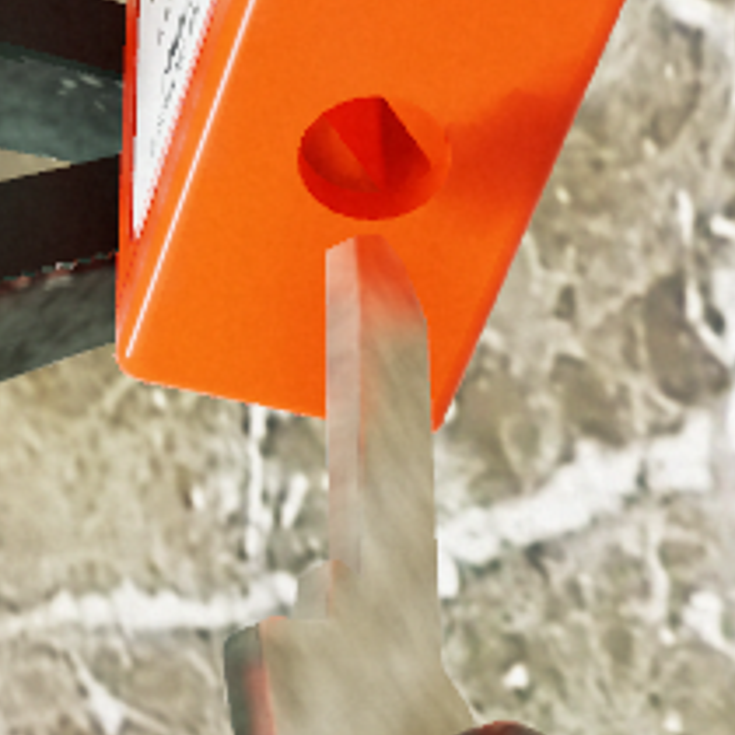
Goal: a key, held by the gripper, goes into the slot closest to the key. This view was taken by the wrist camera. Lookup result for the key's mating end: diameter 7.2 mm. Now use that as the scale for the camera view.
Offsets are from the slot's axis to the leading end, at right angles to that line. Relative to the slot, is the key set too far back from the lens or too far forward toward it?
Too far back from the lens, 2.9 mm.
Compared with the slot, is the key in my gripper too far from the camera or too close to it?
It's too far from the camera.
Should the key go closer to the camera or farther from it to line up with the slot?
Closer
